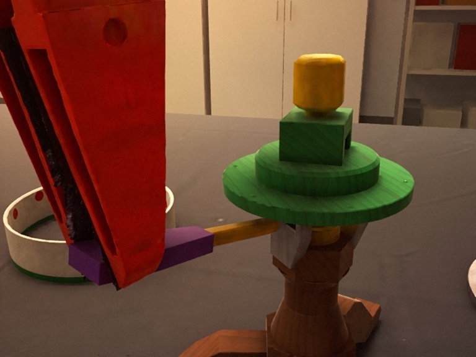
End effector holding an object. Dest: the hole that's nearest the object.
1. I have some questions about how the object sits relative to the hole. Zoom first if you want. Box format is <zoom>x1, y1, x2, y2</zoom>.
<zoom>160, 170, 300, 310</zoom>
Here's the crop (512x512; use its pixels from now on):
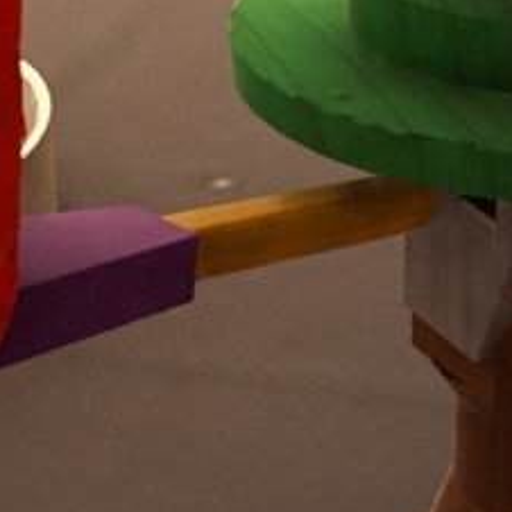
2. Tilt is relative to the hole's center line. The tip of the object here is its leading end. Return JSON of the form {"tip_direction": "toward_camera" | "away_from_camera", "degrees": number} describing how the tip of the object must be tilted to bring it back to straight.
{"tip_direction": "toward_camera", "degrees": 19}
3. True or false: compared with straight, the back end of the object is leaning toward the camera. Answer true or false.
true
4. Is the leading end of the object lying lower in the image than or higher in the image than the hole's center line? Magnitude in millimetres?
0.1 mm higher
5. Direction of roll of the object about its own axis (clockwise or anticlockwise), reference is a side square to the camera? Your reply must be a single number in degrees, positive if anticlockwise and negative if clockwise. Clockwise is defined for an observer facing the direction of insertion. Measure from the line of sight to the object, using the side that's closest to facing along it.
-24
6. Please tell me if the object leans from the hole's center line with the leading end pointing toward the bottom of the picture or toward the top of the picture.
down
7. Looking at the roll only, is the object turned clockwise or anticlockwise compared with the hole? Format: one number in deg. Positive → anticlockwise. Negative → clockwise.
4
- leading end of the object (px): [428, 197]
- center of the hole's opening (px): [476, 185]
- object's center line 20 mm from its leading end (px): [281, 227]
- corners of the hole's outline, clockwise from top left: [461, 147], [494, 170], [492, 224], [459, 201]
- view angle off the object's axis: 42°
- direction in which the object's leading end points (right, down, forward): [0.71, -0.07, 0.70]
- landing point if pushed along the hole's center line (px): [474, 185]
